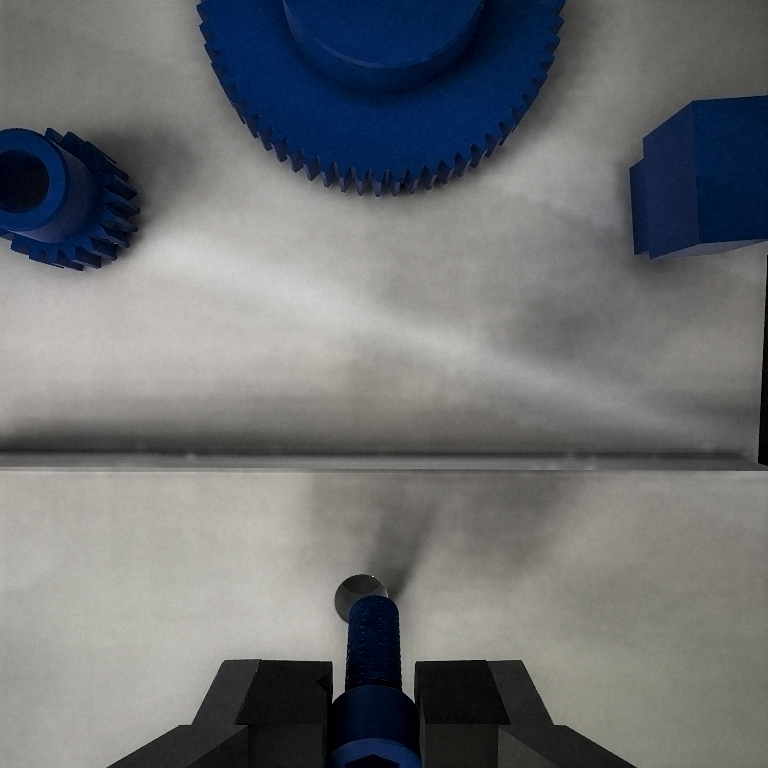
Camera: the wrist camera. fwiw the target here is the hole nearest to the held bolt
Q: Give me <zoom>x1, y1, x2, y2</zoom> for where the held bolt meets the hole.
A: <zoom>240, 480, 500, 740</zoom>
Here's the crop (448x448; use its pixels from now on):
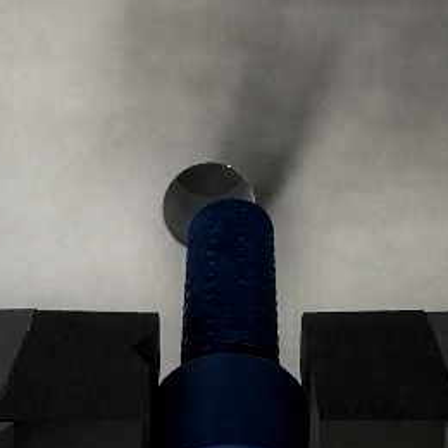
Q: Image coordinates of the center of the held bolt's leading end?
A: (230, 228)
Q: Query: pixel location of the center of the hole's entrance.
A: (209, 207)
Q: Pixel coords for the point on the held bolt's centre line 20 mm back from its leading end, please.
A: (229, 409)
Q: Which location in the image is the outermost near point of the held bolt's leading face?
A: (229, 193)
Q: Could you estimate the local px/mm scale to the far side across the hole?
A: 9.8
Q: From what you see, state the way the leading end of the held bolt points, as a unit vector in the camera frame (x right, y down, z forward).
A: [-0.01, -0.35, 0.94]
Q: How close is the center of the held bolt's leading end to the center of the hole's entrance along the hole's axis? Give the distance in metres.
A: 0.005 m
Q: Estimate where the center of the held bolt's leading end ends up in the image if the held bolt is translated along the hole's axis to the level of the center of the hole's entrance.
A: (230, 208)
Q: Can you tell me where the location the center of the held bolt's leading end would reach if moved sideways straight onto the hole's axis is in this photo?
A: (209, 227)
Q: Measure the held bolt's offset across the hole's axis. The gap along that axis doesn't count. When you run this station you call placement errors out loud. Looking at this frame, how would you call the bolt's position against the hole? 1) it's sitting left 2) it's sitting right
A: 2
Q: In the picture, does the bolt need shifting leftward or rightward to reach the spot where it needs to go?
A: It needs shifting leftward.
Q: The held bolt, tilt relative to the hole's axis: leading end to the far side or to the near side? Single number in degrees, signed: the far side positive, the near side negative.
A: -17
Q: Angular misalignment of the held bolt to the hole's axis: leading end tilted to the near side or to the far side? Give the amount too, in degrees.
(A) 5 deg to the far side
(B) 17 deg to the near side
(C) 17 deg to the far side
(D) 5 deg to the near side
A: B
